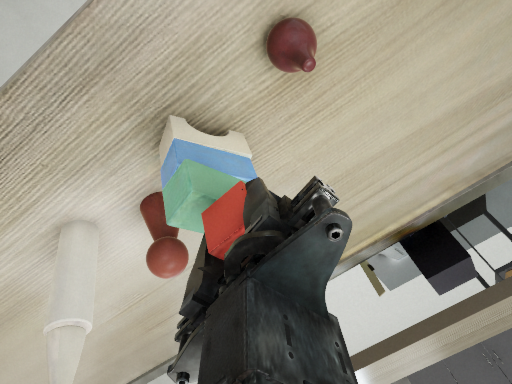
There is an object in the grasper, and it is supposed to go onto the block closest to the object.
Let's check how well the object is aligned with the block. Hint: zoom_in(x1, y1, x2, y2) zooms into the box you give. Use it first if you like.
zoom_in(120, 60, 350, 290)
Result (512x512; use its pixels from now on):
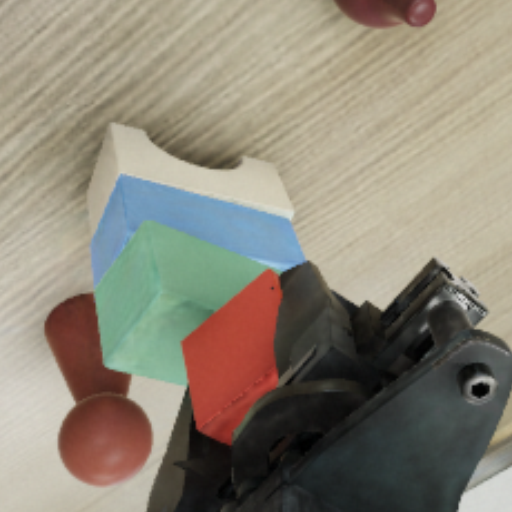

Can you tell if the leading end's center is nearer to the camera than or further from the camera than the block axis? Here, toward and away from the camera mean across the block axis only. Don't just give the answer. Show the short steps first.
Leading end at [263, 331], block at [225, 358]
Gap along the axis ≈ 5.2 mm
Pushed straight on, it lands at [258, 316]
Its miss has a component of 30.8 px nearer to the camera
Scale that way ≈ 2.5 px/mm
Offset = 30.8 / 2.5 = 12.3 mm
Final answer: nearer

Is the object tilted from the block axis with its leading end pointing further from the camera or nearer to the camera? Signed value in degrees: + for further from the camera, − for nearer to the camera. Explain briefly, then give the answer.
If it were straight, the object would be seen about 49° from end-on
It's seen about 42° from end-on
Its tail end leans 49 - 42 = 7° nearer to the camera, so its leading end points further from the camera
Final answer: 7

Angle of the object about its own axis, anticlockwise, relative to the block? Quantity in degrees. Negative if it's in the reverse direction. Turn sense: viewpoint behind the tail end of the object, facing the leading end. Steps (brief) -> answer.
Across its leading end, its midline runs from [222, 367] to [305, 293]
Matched to the block, that would run from [231, 371] to [297, 288]
So it's rolled about 11° clockwise
Final answer: -11

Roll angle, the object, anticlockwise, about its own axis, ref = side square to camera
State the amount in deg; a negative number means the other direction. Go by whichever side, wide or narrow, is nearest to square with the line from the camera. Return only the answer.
30

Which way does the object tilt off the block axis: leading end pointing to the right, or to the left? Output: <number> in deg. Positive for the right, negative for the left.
0

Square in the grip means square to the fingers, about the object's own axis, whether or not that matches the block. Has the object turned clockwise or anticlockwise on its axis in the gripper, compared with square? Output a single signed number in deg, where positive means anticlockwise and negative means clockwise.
-9
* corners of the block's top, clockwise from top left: [160, 291], [337, 350], [276, 412], [101, 368]
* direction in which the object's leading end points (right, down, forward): [-0.25, -0.59, 0.76]
